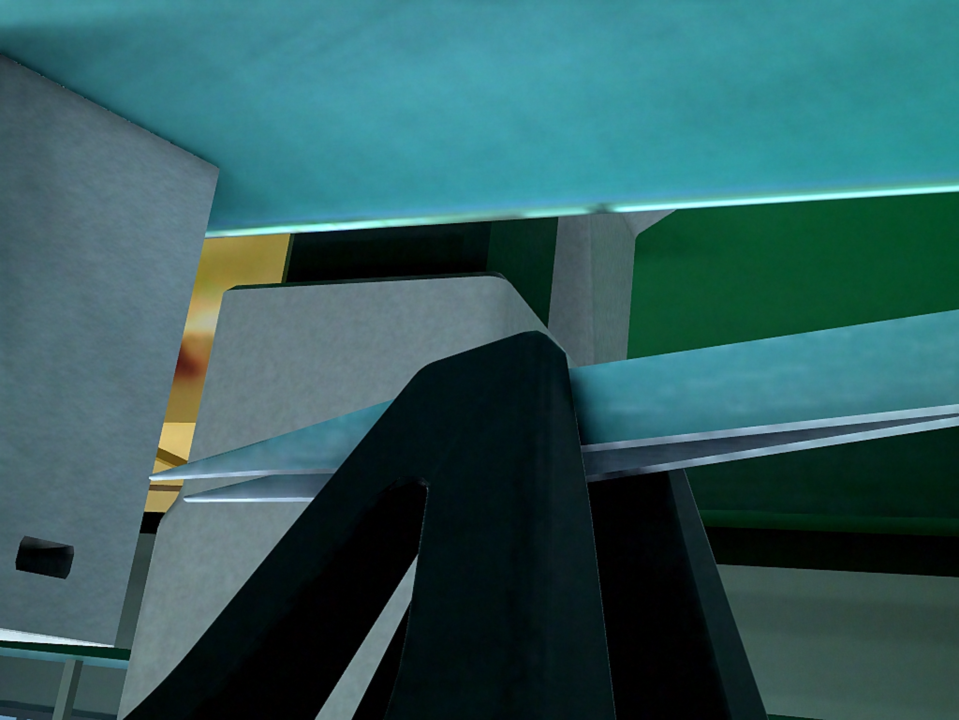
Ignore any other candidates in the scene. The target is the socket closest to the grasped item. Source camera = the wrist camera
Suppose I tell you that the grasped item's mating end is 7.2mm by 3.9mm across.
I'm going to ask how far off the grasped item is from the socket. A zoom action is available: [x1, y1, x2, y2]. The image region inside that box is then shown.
[0, 320, 400, 720]
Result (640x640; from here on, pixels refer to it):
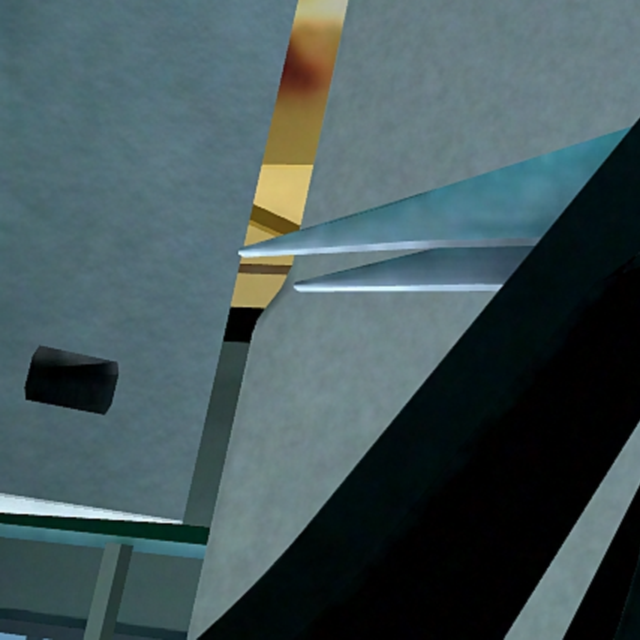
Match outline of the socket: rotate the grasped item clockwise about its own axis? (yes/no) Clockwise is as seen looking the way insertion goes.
No
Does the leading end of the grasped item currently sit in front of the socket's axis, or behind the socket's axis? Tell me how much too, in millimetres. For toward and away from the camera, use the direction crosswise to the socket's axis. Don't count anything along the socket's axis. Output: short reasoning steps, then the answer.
Leading end at x=271, y=269, socket at x=72, y=380
Gap along the axis ≈ 34.1 mm
Pushed straight in, it lands at x=64, y=296
Its miss has a component of 4.4 px toward the viewer
Scale that way ≈ 11.22 px/mm
Offset = 4.4 / 11.22 = 0.4 mm
Answer: In front, 0.4 mm
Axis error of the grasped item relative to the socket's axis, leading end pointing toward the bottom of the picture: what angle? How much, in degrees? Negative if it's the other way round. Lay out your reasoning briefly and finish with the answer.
Leading end at x=271, y=269
20 mm back along its center line: x=428, y=245
If it were straight, that would be at x=430, y=248
The difference has a component of 3.9 px toward the top of the picture
At about 15.05 px/mm, that's 3.9 / 15.05 = 0.3 mm
Its back end leans asin(0.3 / 20) = 1° that way, so its leading end points toward the bottom of the picture
Answer: 1
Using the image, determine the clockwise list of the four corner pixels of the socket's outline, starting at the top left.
x=35, y=344, x=121, y=363, x=108, y=415, x=21, y=398
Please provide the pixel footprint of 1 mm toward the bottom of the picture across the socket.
11.5
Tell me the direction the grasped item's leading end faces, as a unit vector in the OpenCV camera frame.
[-0.72, 0.16, 0.67]
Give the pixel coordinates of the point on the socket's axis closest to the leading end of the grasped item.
x=281, y=368
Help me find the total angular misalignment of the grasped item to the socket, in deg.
1°
